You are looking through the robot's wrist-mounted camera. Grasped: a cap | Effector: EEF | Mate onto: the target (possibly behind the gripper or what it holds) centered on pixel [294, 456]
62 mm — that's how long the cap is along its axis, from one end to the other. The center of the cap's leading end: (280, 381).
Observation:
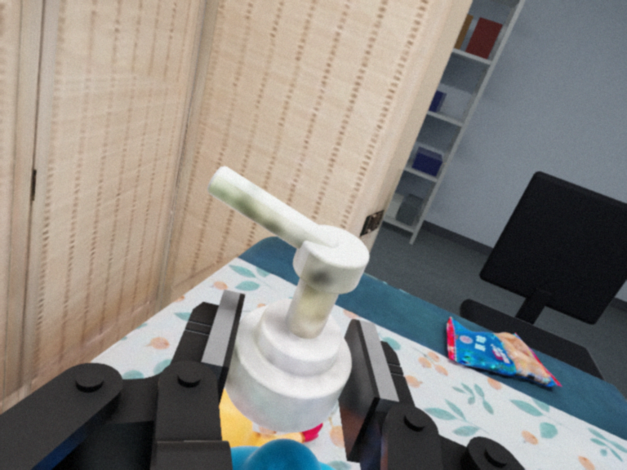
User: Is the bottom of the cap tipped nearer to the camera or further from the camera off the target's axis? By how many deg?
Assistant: further, 7 degrees
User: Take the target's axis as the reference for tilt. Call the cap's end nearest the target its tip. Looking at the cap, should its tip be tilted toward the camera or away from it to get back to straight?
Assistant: toward
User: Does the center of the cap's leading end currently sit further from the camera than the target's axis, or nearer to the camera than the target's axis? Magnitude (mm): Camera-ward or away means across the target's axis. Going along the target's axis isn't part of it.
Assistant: nearer, 6 mm
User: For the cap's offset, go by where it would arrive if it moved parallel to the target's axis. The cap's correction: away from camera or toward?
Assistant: Away from the camera.
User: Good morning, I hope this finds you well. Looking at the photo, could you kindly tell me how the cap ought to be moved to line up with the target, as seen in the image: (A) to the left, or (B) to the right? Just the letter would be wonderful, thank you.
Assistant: B
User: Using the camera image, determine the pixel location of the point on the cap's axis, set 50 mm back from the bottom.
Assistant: (333, 253)
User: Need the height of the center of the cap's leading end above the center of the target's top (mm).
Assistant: 33 mm
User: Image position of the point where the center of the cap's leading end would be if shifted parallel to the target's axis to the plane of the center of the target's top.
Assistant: (252, 453)
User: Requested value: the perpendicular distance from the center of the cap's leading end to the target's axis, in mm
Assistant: 15 mm
